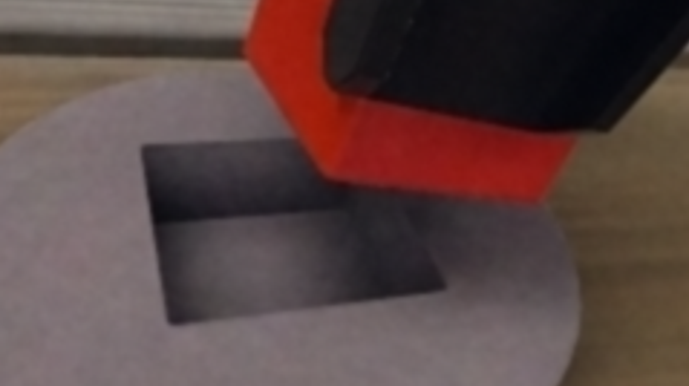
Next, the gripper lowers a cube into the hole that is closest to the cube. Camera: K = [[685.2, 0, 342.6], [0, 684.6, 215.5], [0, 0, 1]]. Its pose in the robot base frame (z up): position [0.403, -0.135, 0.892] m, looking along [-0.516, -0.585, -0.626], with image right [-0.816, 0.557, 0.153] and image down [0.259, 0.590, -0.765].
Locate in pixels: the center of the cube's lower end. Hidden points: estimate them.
(384, 127)
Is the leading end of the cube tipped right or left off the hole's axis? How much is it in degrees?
11° left
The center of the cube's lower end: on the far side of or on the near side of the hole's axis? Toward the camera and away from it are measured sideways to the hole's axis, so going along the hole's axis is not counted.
far side
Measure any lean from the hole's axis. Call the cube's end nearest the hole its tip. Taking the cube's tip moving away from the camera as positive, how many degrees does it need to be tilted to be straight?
10°
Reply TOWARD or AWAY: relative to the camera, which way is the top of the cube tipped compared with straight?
AWAY
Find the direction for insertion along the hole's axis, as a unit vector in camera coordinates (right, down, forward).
[-0.15, 0.76, 0.63]
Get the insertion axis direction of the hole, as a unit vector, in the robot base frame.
[0.00, 0.00, -1.00]
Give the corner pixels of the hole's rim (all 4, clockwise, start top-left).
(139, 144), (361, 135), (449, 290), (167, 326)
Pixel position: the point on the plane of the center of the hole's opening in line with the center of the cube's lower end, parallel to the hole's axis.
(369, 192)
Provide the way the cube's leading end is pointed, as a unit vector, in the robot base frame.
[0.25, 0.00, -0.97]
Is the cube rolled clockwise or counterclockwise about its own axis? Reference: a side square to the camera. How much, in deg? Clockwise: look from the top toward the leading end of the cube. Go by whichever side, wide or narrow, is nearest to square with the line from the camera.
36° counterclockwise
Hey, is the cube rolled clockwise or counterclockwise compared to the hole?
counterclockwise
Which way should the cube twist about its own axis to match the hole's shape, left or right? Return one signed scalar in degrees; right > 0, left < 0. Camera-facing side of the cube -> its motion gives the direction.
-4
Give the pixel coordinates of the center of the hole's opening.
(283, 212)
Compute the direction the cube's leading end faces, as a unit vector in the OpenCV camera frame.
[-0.35, 0.81, 0.47]
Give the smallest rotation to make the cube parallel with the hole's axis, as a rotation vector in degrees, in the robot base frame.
[0, 15, 0]
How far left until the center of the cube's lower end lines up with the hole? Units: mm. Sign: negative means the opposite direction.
10.2
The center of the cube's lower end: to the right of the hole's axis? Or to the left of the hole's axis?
right
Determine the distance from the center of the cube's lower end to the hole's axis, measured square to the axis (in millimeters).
12.4
